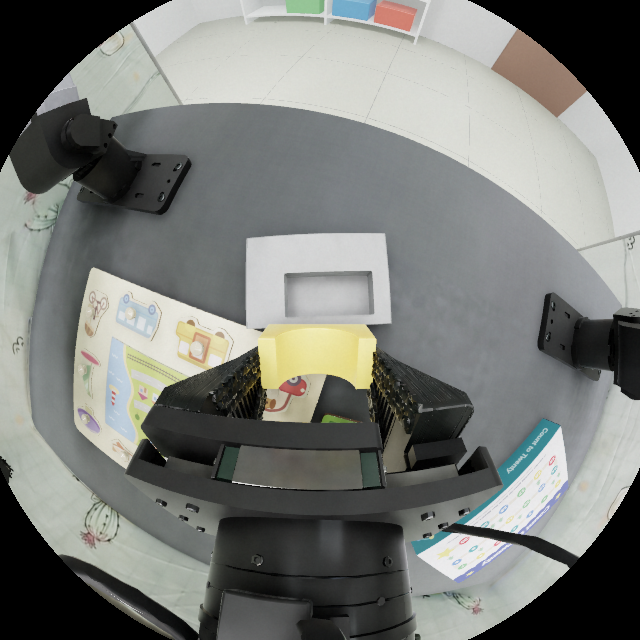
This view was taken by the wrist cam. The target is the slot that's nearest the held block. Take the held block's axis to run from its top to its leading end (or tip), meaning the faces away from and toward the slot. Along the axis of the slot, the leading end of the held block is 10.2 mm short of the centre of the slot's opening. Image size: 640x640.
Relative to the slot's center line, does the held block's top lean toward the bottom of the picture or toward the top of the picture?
Down

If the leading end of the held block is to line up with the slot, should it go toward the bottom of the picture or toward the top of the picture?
Up

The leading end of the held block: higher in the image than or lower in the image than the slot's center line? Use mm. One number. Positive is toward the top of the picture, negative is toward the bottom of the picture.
-33.6

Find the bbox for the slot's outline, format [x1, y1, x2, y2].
[283, 270, 374, 317]

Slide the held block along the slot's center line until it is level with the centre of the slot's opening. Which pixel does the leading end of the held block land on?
(317, 345)

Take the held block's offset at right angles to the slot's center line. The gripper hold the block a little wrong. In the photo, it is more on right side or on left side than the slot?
Left side

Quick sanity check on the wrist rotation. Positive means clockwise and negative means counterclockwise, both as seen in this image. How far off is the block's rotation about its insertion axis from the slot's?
2°

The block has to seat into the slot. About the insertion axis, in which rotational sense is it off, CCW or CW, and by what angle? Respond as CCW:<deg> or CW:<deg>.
CW:2

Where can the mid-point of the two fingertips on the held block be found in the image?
(317, 352)

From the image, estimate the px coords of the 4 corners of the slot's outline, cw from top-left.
(283, 273), (372, 270), (374, 314), (284, 317)

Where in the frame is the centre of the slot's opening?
(329, 293)

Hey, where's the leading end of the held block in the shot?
(317, 346)

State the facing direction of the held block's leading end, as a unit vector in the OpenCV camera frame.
[-0.01, -0.23, 0.97]
